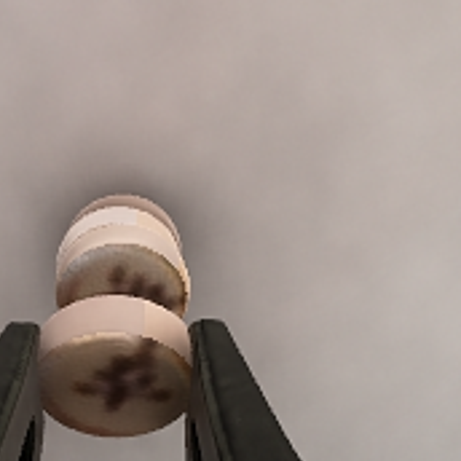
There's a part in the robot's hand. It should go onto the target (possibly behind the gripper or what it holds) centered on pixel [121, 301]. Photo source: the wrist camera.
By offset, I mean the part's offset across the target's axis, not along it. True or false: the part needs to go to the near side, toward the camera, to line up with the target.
False
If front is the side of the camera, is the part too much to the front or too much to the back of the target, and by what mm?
Too much to the front, 2 mm.
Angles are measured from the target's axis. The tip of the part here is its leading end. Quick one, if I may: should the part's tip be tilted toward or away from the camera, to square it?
Away
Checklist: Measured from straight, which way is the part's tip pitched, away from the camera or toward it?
The tip is pitched 8° toward the camera.
